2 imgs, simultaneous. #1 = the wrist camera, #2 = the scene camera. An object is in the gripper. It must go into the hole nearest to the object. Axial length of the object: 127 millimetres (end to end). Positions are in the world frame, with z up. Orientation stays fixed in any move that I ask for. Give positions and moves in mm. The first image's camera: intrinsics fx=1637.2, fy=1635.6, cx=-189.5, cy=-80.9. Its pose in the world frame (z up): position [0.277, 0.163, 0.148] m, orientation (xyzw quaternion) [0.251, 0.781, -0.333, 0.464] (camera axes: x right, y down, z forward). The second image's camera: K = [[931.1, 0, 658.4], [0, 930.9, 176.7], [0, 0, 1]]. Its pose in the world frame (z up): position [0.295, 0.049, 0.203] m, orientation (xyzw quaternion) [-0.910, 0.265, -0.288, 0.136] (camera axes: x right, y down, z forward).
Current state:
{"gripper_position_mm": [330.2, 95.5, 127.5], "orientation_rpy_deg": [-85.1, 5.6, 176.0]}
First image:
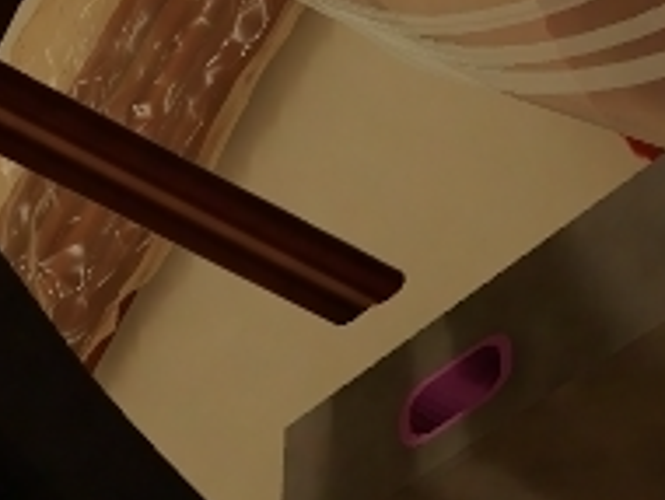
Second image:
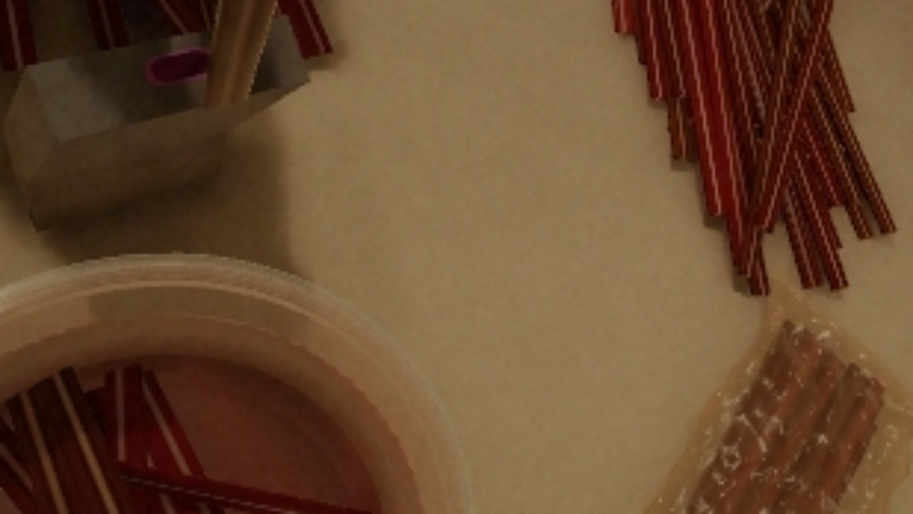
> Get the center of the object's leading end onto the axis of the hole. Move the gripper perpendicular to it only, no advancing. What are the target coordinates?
[328.1, 101.9, 129.7]
